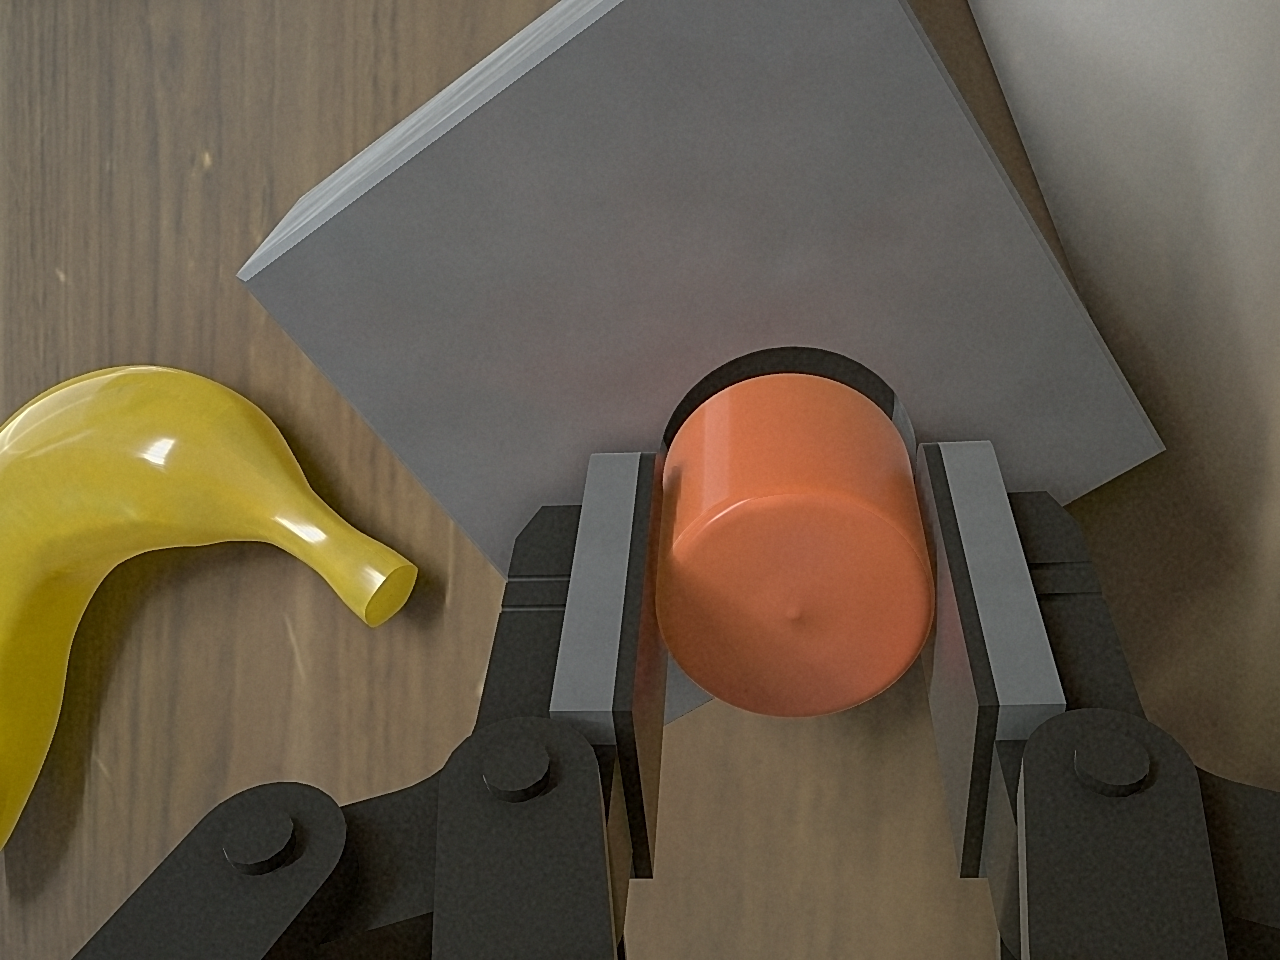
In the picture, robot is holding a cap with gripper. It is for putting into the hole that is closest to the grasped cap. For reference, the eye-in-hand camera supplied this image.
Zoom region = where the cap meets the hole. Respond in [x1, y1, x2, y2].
[500, 210, 980, 690]
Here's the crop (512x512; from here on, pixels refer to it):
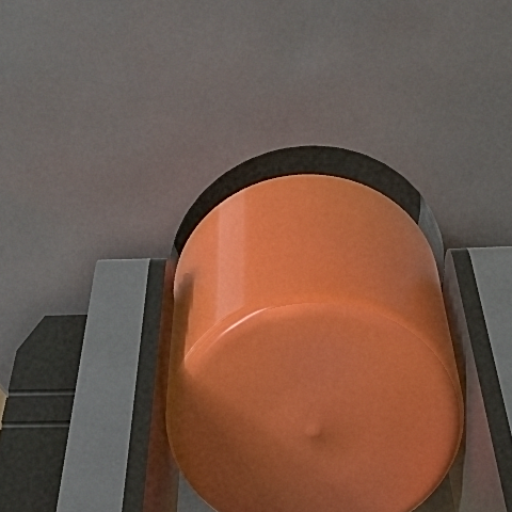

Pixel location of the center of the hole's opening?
(306,273)

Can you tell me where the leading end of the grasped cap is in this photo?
(305,293)

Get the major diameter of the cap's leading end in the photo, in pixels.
264

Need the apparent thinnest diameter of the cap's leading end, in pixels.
229

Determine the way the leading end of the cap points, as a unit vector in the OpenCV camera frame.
[0.07, -0.48, 0.88]

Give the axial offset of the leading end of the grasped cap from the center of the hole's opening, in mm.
1.2

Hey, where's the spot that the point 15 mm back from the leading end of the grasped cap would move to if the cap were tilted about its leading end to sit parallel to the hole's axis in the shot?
(319,369)

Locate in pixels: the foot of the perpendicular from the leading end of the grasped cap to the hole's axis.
(307,278)

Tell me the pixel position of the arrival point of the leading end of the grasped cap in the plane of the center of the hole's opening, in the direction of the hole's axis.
(304,288)

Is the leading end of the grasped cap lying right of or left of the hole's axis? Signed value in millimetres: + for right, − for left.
-0.5

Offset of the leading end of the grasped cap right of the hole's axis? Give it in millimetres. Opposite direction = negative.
-0.5

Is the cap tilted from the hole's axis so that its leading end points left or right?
right

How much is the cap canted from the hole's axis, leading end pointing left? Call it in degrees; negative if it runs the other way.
-3

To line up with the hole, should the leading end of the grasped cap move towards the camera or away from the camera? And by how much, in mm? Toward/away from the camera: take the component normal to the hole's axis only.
1.7 mm towards

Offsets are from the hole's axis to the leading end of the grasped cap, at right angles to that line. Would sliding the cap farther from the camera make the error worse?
Yes

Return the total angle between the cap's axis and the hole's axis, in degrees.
3
